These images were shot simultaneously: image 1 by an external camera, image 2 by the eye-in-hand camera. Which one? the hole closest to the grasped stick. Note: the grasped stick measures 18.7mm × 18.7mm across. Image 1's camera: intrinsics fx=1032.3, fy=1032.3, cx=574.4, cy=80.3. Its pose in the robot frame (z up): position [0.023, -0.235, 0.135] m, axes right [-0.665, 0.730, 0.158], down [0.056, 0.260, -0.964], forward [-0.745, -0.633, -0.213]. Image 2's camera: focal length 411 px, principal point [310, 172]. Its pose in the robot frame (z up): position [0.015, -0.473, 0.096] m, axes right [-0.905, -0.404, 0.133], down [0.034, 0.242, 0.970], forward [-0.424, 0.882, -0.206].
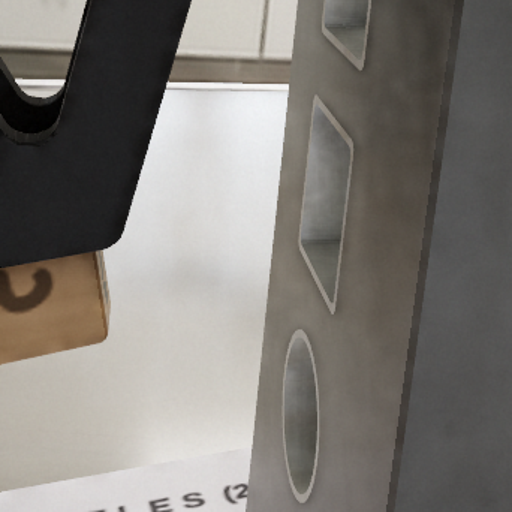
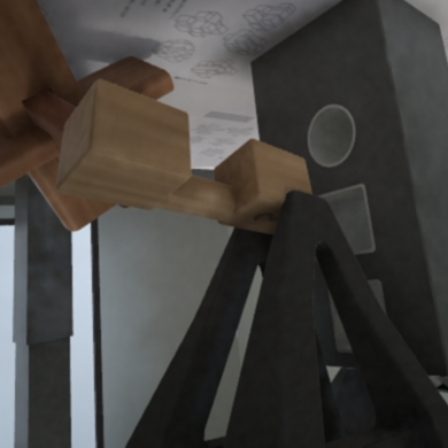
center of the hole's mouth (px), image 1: [323, 199]
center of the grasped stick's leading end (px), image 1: [100, 254]
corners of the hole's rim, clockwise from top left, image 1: [315, 101], [351, 149], [333, 307], [300, 241]
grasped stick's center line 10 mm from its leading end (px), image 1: [12, 270]
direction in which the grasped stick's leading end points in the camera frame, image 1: [0.91, -0.14, 0.39]
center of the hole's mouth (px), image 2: [343, 222]
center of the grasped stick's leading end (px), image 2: [290, 197]
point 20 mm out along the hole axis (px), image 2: [304, 223]
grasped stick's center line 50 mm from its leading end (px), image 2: [132, 151]
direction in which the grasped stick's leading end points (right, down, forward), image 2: [0.69, 0.25, 0.68]
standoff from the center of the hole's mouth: 27 mm
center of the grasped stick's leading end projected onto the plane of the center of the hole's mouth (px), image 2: [345, 198]
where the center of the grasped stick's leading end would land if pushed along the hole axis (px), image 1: [313, 248]

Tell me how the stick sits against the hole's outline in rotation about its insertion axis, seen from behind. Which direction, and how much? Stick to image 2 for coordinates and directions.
Counterclockwise, 15 degrees

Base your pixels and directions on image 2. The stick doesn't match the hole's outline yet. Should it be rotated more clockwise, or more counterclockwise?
It should be rotated more clockwise.

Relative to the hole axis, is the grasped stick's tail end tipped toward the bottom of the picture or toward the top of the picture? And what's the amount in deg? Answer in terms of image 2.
up, 11°

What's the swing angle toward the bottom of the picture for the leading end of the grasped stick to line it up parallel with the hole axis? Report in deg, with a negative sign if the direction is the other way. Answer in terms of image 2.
-11

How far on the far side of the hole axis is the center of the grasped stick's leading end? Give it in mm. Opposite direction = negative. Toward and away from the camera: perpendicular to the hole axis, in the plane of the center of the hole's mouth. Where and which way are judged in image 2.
-1

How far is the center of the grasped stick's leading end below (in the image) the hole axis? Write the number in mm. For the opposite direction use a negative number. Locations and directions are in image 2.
-9

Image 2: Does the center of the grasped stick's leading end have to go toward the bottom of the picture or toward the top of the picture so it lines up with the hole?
down

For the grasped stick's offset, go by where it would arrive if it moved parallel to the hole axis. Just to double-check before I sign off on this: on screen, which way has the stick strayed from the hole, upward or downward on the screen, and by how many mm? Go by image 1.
Downward, 7 mm

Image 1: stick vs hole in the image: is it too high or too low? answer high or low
low
